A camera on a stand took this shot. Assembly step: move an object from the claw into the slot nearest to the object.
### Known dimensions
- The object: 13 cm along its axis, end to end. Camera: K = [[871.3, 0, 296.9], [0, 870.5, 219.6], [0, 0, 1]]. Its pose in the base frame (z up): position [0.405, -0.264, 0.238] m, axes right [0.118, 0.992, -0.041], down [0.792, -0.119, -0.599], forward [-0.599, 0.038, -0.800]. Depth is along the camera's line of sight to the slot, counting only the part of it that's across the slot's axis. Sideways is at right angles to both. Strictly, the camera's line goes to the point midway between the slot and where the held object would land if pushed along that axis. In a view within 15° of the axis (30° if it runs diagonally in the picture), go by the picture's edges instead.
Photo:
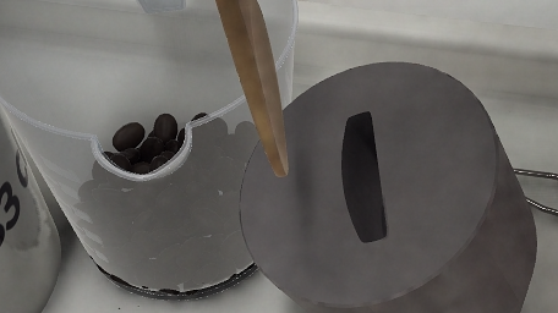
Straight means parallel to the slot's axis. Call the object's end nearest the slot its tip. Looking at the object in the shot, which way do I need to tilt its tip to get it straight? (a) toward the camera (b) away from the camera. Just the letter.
a
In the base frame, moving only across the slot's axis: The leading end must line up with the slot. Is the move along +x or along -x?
-x
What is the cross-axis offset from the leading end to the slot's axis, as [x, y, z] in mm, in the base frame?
[-2.0, 7.6, 3.4]
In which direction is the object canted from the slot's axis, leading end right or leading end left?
left
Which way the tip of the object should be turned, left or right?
It should be turned to the right.
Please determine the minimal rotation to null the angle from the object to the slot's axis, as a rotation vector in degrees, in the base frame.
[15, -6, -4]
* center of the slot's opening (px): [360, 176]
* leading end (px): [280, 138]
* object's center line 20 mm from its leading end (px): [262, 88]
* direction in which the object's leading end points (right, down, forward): [0.15, 0.38, 0.91]
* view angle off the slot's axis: 35 deg
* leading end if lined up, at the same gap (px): [314, 115]
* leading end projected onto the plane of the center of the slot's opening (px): [329, 196]
